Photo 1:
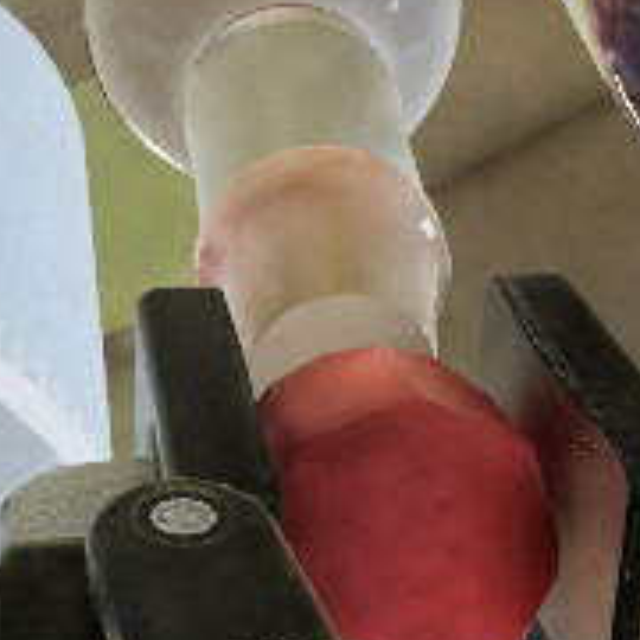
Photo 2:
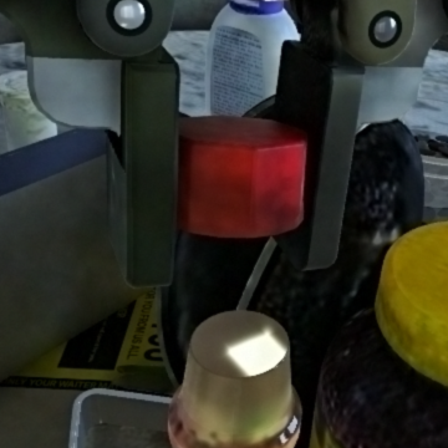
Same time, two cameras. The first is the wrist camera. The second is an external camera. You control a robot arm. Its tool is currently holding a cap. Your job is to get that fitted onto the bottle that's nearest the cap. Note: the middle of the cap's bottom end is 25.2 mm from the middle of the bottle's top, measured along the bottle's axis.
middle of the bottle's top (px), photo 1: x=341, y=375
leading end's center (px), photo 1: x=365, y=488
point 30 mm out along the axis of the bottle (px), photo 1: x=378, y=576
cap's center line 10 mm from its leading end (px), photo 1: x=392, y=535
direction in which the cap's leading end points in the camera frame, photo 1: [-0.07, -0.24, 0.97]
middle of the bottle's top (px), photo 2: x=240, y=342
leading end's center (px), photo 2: x=232, y=213
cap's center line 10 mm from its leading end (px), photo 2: x=234, y=156
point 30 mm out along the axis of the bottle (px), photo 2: x=247, y=205
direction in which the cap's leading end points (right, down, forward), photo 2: [-0.09, 0.95, 0.29]
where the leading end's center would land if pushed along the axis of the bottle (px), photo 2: x=228, y=324
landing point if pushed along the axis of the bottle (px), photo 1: x=335, y=328
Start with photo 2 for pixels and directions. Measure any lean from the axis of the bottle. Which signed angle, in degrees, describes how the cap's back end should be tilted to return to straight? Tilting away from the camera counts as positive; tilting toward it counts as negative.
-15°
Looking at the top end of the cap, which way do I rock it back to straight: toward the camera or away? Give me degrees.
Toward the camera, 15°
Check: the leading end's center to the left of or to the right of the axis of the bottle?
left
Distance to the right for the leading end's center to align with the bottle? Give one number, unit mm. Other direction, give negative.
2.4
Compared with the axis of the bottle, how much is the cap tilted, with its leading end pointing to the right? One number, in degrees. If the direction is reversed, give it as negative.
0
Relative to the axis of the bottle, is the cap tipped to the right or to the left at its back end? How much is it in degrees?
0°
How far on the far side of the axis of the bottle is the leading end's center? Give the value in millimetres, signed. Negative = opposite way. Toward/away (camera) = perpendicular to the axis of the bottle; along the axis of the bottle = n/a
4.7
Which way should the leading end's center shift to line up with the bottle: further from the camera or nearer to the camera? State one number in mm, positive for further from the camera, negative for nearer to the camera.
-4.7
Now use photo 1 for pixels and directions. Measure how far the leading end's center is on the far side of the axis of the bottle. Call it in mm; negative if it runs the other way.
-5.3
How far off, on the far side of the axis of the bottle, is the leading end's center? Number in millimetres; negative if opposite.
-5.3
